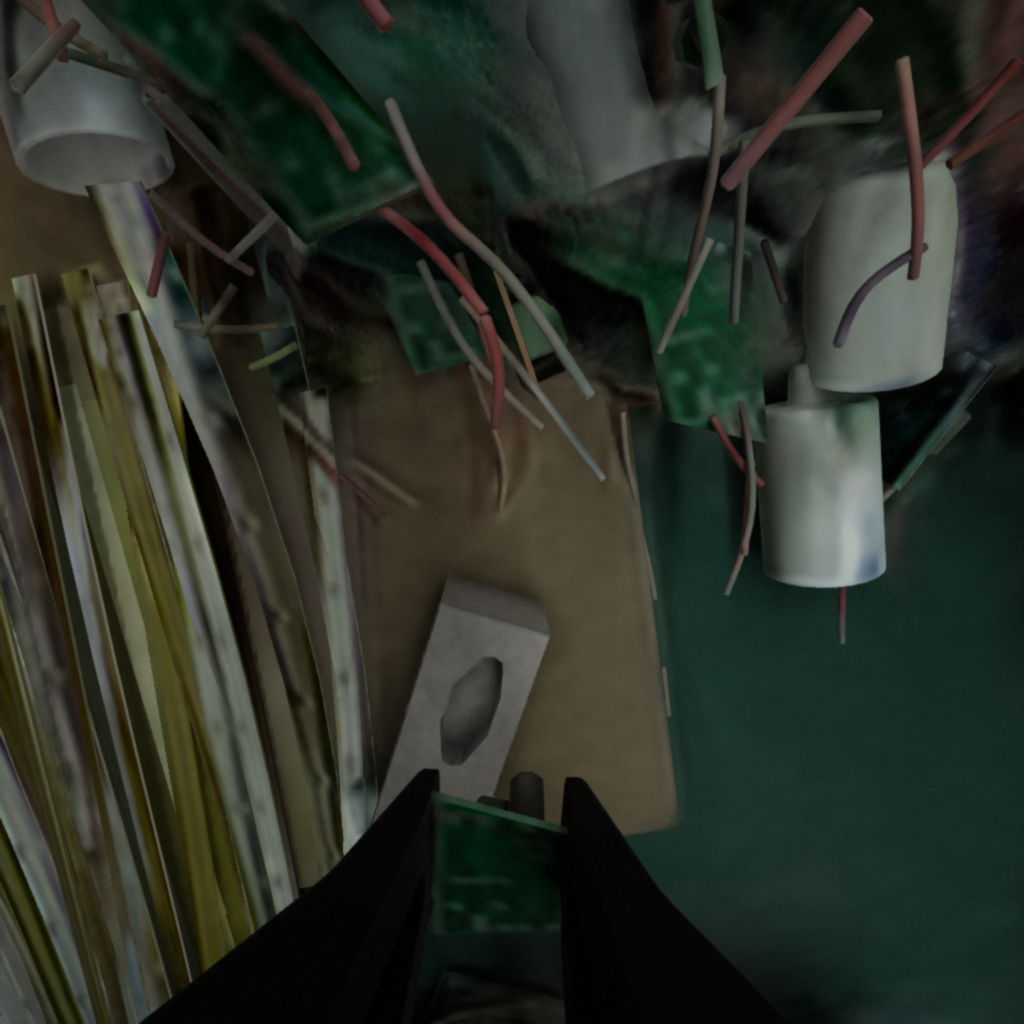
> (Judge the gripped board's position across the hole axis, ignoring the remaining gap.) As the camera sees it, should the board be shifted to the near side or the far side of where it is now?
the far side
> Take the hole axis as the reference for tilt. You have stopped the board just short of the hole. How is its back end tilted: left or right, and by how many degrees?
Right, 2°
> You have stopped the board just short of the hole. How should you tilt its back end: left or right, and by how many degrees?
Left, 2°
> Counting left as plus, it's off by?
-7.2 mm
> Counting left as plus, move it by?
7.2 mm
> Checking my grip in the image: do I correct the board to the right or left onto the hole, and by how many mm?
Left, 7.2 mm
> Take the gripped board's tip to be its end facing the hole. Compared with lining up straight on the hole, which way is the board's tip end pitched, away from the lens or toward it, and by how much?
Toward the lens, 18°
